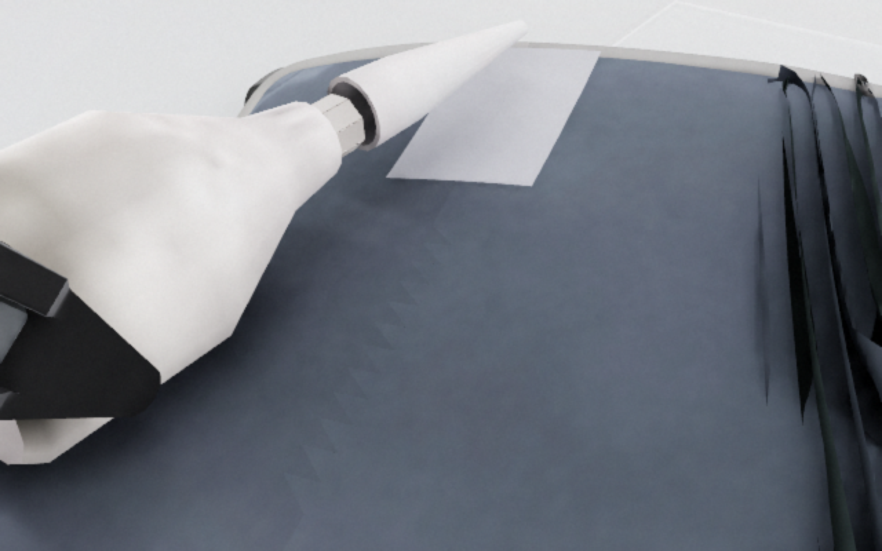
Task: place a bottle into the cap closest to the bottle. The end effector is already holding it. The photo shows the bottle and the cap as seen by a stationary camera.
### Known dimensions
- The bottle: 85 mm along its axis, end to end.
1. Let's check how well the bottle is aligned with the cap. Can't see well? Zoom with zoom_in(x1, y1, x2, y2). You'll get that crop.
zoom_in(180, 0, 430, 250)
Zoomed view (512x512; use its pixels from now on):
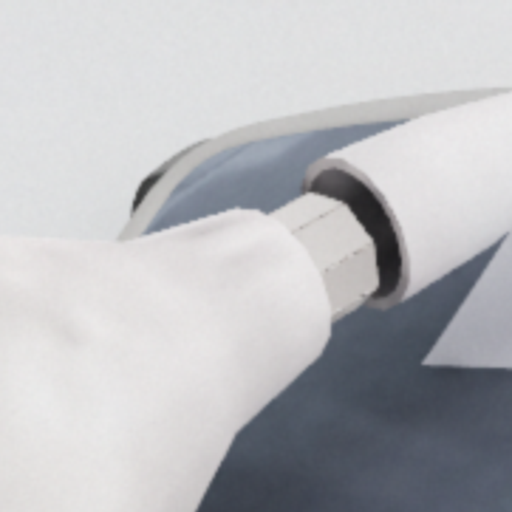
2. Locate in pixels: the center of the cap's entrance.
[354, 234]
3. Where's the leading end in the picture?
[334, 250]
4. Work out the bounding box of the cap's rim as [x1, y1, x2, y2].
[308, 168, 401, 298]
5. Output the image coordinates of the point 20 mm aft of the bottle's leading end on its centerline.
[182, 337]
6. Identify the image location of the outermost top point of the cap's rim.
[321, 170]
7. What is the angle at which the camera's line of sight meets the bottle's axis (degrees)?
52
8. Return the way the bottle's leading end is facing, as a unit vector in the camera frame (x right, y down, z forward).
[0.62, -0.49, 0.61]
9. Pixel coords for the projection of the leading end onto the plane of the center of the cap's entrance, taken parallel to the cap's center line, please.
[345, 244]
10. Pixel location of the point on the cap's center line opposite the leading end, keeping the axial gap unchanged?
[342, 240]
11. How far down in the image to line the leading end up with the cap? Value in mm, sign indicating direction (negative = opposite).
-0.5
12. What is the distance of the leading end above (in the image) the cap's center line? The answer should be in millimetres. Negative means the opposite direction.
-0.5
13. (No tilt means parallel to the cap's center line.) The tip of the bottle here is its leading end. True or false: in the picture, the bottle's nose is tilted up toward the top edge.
True
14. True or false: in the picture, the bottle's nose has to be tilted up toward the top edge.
False
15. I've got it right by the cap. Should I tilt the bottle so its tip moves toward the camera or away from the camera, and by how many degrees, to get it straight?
Tip toward the camera, 6°
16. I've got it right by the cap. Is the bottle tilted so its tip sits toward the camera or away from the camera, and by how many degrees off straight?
Tip away from the camera, 6°
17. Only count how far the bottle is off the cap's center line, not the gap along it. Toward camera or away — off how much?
2.2 mm away from the camera.
